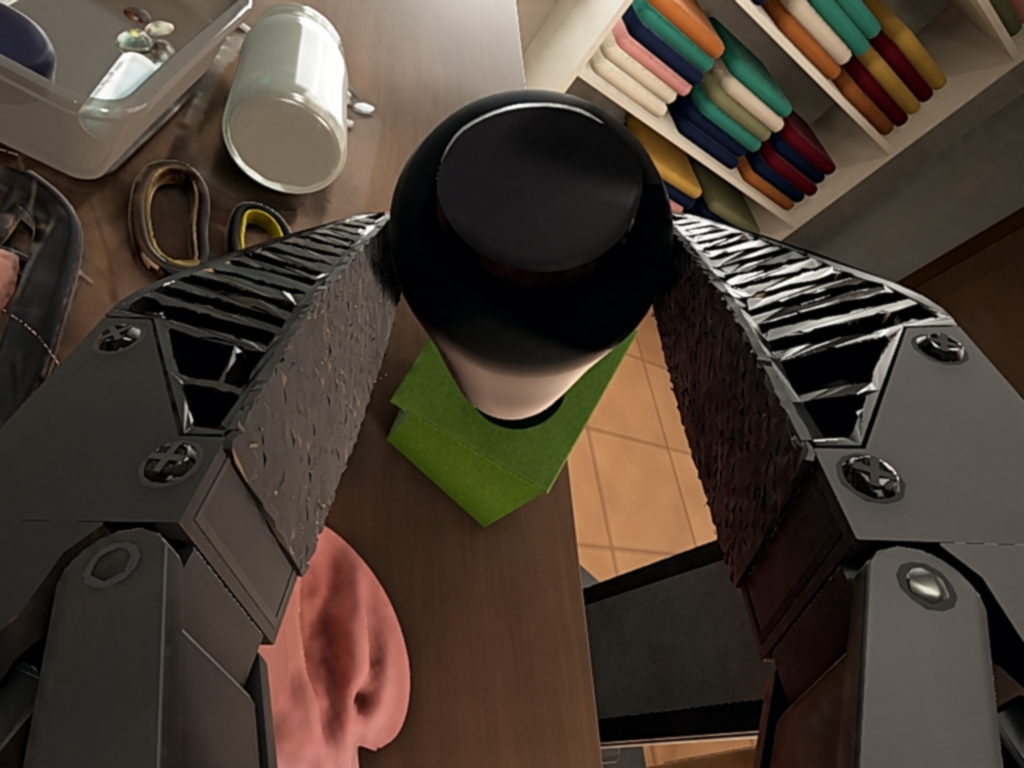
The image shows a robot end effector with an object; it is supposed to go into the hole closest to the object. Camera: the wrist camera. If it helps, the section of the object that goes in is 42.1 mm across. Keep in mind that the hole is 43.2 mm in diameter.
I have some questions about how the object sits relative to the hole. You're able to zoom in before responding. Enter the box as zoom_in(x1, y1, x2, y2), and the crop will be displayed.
zoom_in(300, 190, 660, 550)
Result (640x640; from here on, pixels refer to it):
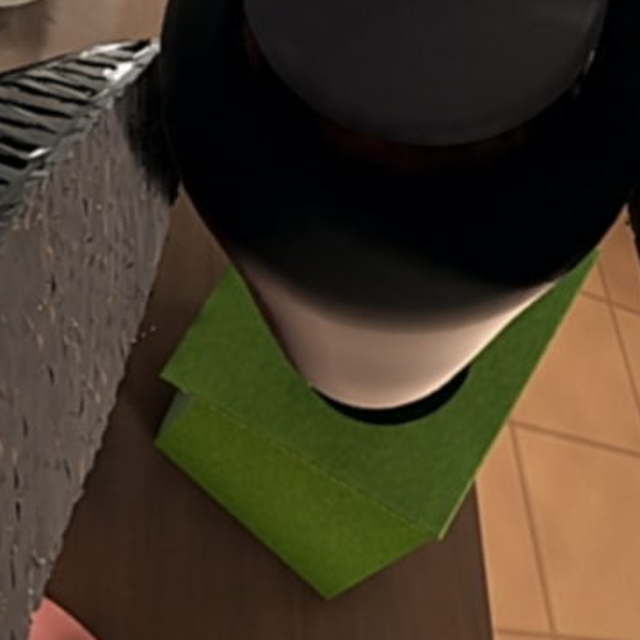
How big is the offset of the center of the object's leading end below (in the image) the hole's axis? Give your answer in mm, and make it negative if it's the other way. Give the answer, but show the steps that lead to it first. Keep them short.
Leading end at (372, 323), hole at (386, 334)
Gap along the axis ≈ 22.4 mm
Pushed straight in, it lands at (375, 342)
Its miss has a component of 7.8 px down in the image
Scale that way ≈ 4.12 px/mm
Offset = 7.8 / 4.12 = 1.9 mm
Answer: 1.9
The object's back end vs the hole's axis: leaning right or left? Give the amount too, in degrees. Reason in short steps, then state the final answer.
Leading end at (372, 323)
50 mm back along its center line: (382, 259)
If it were straight, that would be at (364, 263)
The difference has a component of 18.0 px right
At about 6.08 px/mm, that's 18.0 / 6.08 = 3.0 mm
Its back end leans asin(3.0 / 50) = 3° that way, so its leading end points left
Answer: Right, 3 deg
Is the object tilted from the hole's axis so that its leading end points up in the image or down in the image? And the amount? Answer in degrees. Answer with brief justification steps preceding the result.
Leading end at (372, 323)
50 mm back along its center line: (382, 259)
If it were straight, that would be at (364, 263)
The difference has a component of 3.1 px up in the image
At about 5.89 px/mm, that's 3.1 / 5.89 = 0.5 mm
Its back end leans asin(0.5 / 50) = 1° that way, so its leading end points down in the image
Answer: Down, 1 deg
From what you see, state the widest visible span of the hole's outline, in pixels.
181 px
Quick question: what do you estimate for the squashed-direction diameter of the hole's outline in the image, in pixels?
177 px
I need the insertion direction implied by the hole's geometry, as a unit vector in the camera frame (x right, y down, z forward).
[0.02, 0.18, 0.98]
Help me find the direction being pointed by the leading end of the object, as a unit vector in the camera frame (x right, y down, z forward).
[-0.04, 0.19, 0.98]
